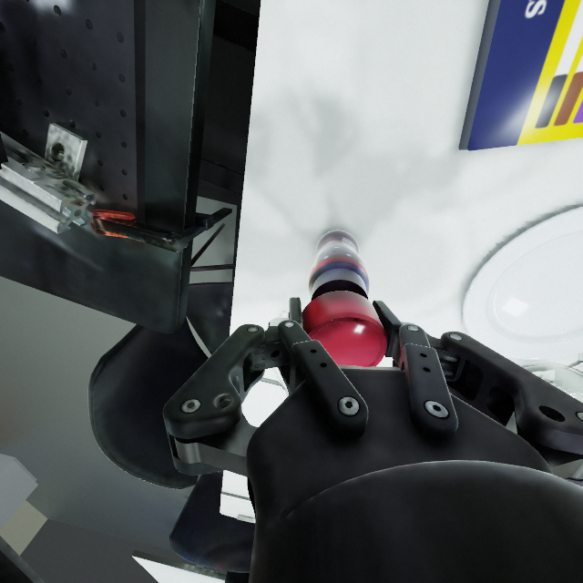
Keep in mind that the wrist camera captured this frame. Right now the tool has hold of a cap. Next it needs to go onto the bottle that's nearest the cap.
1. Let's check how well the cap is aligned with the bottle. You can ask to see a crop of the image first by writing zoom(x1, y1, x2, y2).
zoom(270, 230, 390, 350)
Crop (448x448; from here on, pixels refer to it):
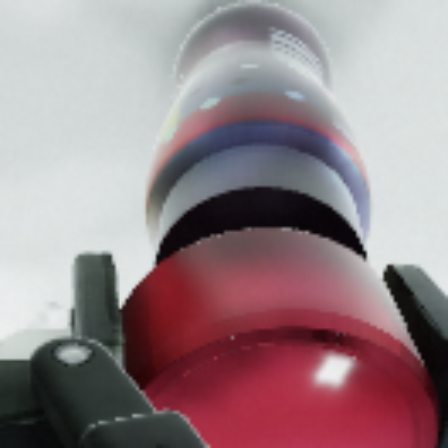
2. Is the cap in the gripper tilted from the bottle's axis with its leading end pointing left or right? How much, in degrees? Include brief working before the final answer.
Leading end at (251, 347)
20 mm back along its center line: (266, 422)
If it were straight, that would be at (254, 423)
The difference has a component of 12.2 px right
At about 6.22 px/mm, that's 12.2 / 6.22 = 2.0 mm
Its back end leans asin(2.0 / 20) = 6° that way, so its leading end points left
=> left, 6°
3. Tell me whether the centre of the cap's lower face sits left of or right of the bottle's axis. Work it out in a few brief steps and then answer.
Leading end at (251, 347), bottle at (259, 280)
Gap along the axis ≈ 16.7 mm
Pushed straight on, it lands at (249, 294)
Its miss has a component of 11.0 px left
Scale that way ≈ 5.13 px/mm
Offset = 11.0 / 5.13 = 2.1 mm
=> left
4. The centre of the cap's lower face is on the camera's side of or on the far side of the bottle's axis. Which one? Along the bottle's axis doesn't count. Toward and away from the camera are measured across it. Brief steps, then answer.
Leading end at (251, 347), bottle at (259, 280)
Gap along the axis ≈ 16.7 mm
Pushed straight on, it lands at (249, 294)
Its miss has a component of 13.2 px away from the camera
Scale that way ≈ 4.15 px/mm
Offset = 13.2 / 4.15 = 3.2 mm
=> far side
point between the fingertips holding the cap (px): (243, 296)
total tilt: 6°
